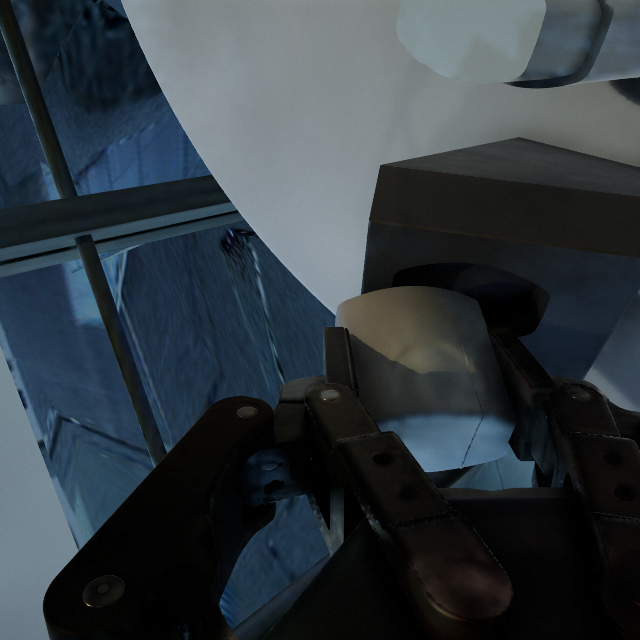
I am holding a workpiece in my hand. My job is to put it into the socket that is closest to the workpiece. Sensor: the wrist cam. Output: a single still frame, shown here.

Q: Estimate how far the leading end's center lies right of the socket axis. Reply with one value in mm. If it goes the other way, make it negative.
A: -18

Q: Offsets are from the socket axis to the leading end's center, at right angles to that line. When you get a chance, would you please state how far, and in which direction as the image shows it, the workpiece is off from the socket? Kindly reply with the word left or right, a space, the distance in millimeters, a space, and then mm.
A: left 18 mm

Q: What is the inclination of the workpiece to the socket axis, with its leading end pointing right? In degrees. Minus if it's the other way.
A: -12.9

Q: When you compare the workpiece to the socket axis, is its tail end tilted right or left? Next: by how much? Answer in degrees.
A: 12.9° right

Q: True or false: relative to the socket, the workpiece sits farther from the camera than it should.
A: True

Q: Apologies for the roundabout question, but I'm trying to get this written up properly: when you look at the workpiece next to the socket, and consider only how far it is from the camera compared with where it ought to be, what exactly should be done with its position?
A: Move it closer to the camera

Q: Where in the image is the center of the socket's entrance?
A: (465, 303)

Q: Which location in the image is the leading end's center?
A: (405, 320)

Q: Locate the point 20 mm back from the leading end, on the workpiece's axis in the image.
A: (415, 369)

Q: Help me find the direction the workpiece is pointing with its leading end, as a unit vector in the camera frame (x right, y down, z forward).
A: [-0.04, -0.72, 0.69]

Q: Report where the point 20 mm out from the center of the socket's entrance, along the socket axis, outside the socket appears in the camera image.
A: (464, 352)

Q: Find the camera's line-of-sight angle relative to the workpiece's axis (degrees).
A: 47.6

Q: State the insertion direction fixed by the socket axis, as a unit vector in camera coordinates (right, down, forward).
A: [0.18, -0.73, 0.66]

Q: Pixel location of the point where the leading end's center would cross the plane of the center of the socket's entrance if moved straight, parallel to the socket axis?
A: (407, 307)
